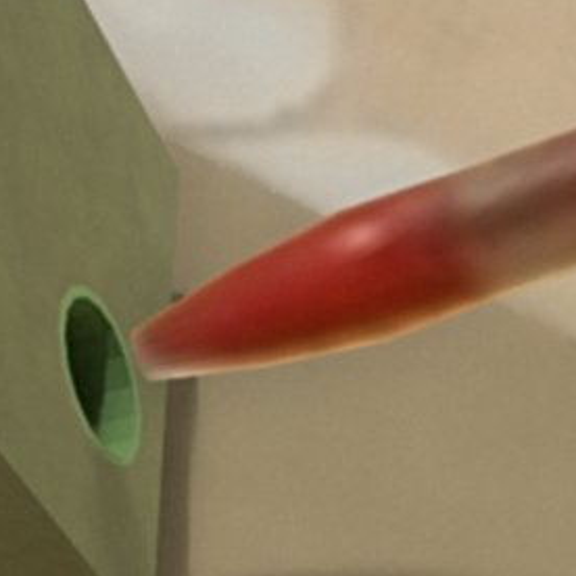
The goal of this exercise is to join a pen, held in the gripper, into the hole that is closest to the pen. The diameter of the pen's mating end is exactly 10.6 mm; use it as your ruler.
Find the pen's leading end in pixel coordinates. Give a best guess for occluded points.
x=143, y=355

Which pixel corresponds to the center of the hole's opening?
x=101, y=376

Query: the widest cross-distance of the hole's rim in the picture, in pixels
164 px

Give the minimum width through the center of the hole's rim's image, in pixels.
58 px

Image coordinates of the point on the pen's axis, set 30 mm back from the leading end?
x=487, y=231

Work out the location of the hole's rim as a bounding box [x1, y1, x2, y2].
[64, 296, 136, 454]

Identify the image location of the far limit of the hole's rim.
x=129, y=369

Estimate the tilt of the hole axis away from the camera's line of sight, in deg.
68.7 degrees

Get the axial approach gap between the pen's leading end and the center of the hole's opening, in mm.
4 mm

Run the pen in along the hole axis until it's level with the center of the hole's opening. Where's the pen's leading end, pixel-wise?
x=96, y=367

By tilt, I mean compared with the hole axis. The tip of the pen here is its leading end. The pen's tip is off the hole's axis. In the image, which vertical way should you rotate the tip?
Up

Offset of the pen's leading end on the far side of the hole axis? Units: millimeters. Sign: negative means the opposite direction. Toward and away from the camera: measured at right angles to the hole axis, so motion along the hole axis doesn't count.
-1

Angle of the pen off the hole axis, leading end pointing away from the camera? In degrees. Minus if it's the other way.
2.0

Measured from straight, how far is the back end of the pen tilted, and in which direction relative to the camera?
2.0°, toward the camera

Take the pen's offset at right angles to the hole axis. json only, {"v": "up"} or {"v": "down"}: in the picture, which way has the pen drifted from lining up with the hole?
{"v": "up"}

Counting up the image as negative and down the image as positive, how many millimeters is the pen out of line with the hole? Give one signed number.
-1 mm

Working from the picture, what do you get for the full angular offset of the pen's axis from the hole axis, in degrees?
5.5 degrees
